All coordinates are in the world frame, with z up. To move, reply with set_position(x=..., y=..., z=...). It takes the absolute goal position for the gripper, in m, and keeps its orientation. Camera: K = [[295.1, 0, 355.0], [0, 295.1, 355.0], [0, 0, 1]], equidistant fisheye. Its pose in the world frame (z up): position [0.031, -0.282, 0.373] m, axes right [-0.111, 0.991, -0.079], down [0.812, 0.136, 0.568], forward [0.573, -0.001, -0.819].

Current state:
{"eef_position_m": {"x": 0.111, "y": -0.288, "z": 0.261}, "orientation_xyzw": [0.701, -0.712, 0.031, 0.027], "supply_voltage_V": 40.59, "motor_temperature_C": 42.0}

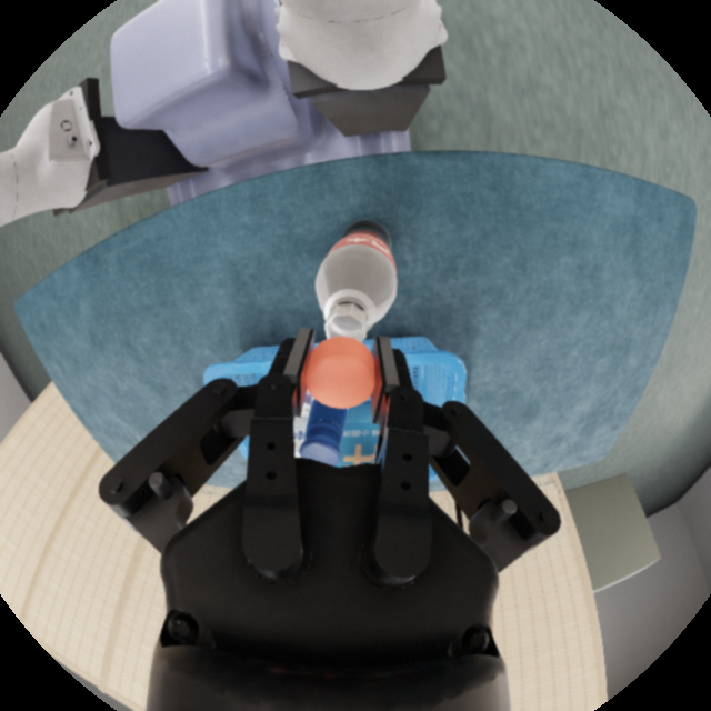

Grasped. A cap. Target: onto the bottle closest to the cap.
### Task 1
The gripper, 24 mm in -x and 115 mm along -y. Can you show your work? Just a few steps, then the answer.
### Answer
Now at {"x": 0.111, "y": -0.288, "z": 0.261}
Move by {"x": -0.024, "y": -0.115, "z": 0.000}
x: 0.111 - 0.024 = 0.087
y: -0.288 - 0.115 = -0.403
z: 0.261 + 0.000 = 0.261
Answer: set_position(x=0.087, y=-0.403, z=0.261)
